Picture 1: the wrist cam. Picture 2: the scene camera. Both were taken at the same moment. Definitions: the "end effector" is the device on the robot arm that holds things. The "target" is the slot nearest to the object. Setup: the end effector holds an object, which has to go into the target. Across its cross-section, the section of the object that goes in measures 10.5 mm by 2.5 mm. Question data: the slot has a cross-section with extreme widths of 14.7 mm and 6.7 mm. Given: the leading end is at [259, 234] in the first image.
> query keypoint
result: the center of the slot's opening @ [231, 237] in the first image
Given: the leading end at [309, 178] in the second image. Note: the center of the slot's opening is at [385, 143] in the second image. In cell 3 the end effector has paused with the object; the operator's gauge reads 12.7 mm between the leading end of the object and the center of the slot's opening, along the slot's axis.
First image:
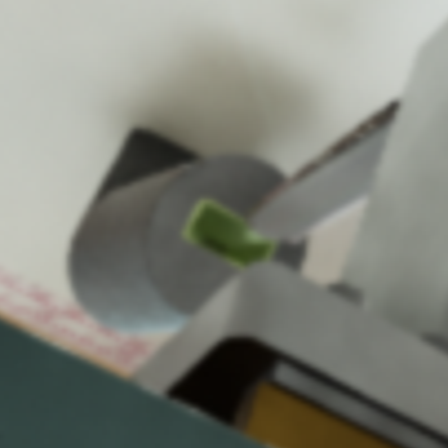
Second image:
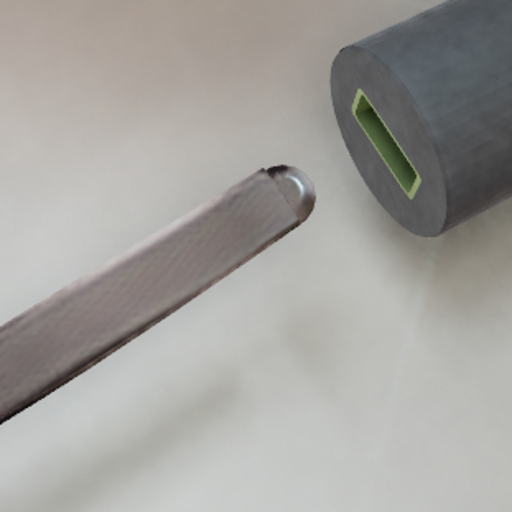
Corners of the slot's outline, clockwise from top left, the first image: [205, 201], [274, 239], [256, 273], [186, 236]
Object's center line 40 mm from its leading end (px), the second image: [64, 338]
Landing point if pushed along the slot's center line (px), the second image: [385, 141]

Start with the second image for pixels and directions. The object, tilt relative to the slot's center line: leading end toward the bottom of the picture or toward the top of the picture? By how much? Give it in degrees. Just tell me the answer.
Up, 7°

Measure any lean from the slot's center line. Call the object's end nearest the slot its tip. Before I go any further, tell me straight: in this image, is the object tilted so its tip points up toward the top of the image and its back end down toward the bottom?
Yes
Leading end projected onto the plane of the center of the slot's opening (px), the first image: [230, 240]
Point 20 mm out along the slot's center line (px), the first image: [277, 227]

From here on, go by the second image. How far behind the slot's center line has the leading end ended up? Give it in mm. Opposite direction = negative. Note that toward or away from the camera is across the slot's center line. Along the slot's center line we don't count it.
0

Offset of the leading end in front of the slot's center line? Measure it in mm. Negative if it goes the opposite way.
0

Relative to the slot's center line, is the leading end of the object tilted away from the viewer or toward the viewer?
Toward
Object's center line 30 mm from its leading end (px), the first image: [346, 174]
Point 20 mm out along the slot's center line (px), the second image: [264, 203]
